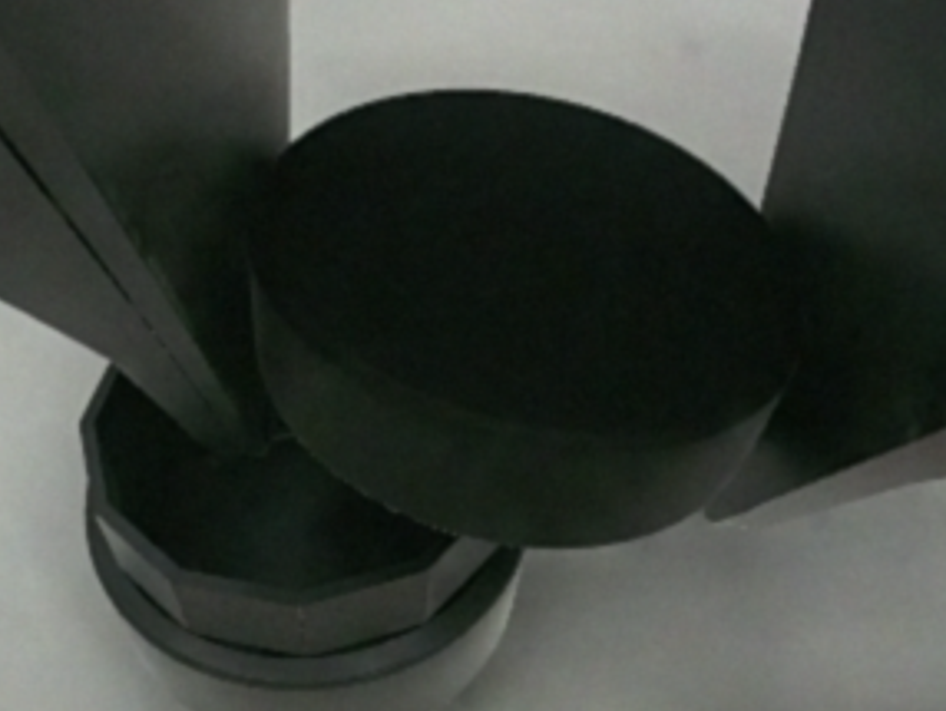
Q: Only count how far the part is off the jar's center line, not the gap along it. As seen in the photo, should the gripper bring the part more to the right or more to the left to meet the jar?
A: It should bring it more to the left.

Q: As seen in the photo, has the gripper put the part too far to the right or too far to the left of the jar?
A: It has put it too far to the right.

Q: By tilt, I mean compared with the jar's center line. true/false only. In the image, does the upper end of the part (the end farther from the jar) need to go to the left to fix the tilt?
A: true

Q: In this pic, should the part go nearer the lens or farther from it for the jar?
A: Nearer

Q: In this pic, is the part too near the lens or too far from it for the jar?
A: Too far

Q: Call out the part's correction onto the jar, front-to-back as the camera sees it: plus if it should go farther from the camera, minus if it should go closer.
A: -6.1 mm
